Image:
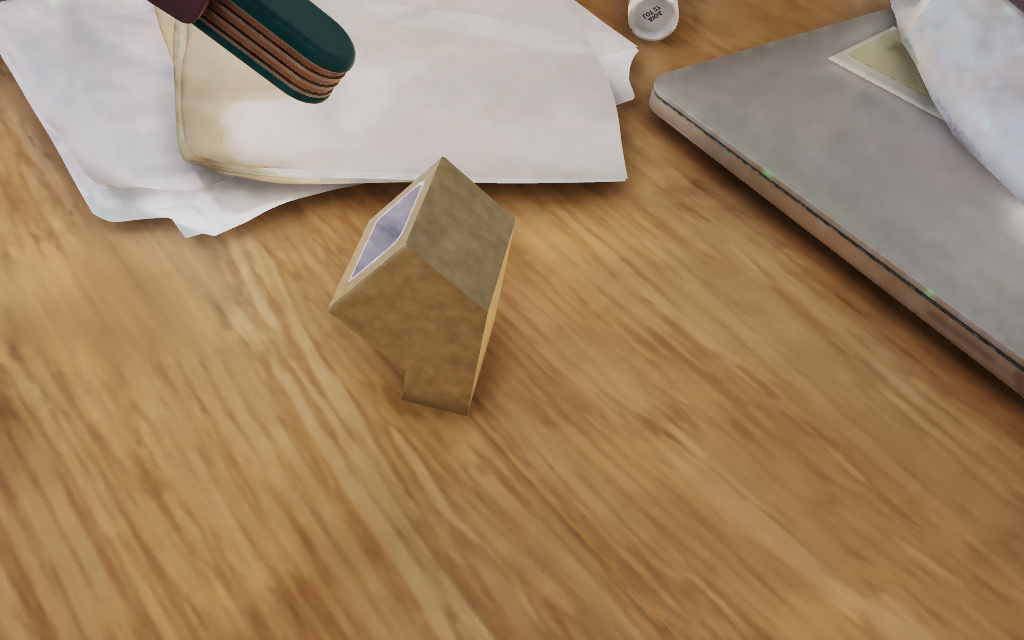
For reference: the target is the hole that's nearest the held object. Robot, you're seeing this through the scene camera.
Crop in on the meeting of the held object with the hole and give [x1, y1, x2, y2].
[110, 0, 580, 470]
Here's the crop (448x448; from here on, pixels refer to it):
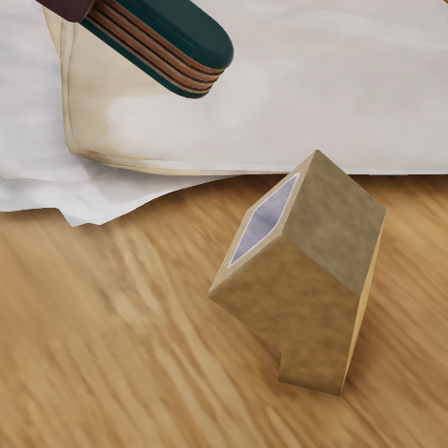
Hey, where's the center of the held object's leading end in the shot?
[221, 76]
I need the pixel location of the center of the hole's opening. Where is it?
[264, 218]
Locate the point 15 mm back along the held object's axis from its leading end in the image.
[172, 39]
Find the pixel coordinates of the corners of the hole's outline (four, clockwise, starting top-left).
[255, 209], [299, 171], [275, 228], [229, 266]
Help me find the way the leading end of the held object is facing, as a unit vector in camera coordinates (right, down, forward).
[0.77, 0.56, 0.32]
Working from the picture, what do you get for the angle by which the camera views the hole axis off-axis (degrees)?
77
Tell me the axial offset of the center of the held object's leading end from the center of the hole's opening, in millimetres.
32
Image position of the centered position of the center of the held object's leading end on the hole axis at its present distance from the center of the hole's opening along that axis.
[169, 140]
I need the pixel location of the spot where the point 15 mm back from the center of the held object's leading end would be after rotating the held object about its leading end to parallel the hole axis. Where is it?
[174, 36]
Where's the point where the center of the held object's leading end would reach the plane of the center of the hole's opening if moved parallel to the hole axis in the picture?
[313, 156]
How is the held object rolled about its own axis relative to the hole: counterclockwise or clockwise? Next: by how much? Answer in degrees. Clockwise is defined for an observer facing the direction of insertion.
5° counterclockwise
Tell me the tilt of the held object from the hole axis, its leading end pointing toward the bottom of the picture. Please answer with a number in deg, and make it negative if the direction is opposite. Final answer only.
-3
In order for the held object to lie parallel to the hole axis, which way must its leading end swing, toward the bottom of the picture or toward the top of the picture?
down
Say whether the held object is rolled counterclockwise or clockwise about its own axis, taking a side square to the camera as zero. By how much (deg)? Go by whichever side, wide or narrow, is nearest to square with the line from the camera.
30° clockwise
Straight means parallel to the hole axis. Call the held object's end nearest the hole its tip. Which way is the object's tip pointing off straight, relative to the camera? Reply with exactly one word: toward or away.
toward
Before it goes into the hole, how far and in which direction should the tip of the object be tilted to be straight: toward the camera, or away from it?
3° away from the camera
